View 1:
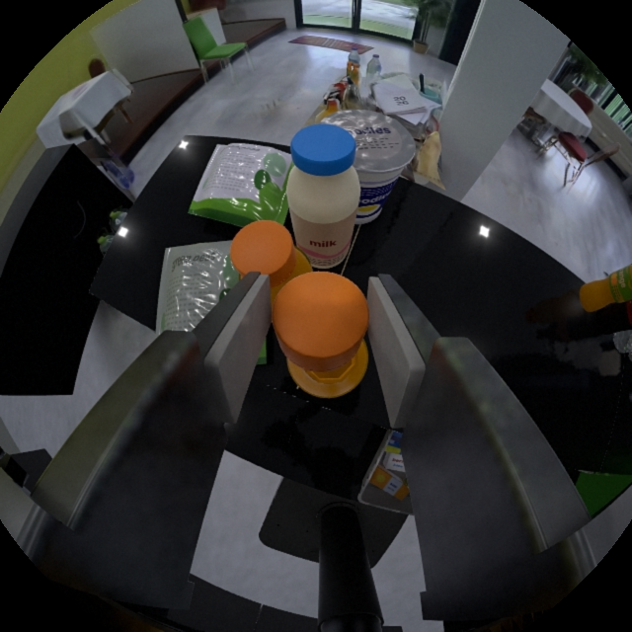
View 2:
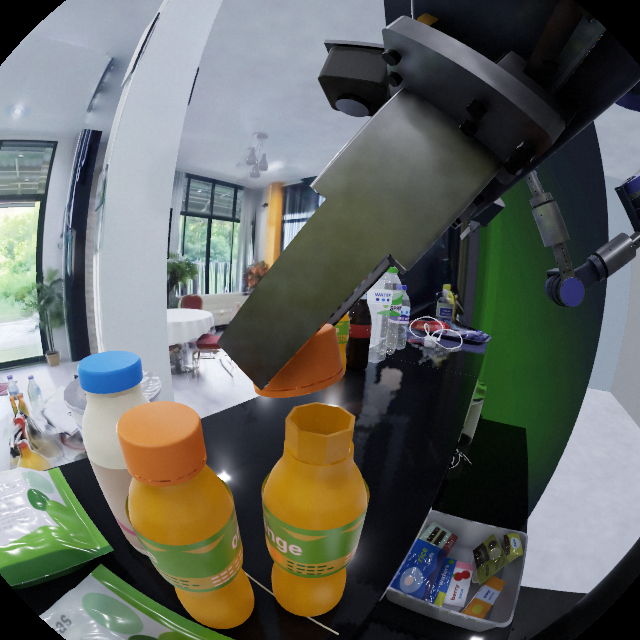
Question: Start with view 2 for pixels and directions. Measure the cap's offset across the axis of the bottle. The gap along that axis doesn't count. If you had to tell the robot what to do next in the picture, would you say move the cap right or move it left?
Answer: I'd say move it right.

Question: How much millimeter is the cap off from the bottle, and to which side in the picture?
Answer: 8.8 mm to the left

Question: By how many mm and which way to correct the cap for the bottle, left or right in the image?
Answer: 8.8 mm right

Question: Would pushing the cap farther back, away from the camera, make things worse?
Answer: No

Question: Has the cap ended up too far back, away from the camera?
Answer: No

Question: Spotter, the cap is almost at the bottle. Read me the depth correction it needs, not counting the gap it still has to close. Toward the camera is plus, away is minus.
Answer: -1.8 mm

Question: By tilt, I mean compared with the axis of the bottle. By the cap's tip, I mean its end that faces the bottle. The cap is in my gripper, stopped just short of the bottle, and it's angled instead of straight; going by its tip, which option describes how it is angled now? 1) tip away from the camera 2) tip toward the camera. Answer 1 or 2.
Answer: 2

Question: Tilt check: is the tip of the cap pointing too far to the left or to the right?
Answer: right

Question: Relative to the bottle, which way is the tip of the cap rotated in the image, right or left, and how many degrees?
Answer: Right, 14 degrees
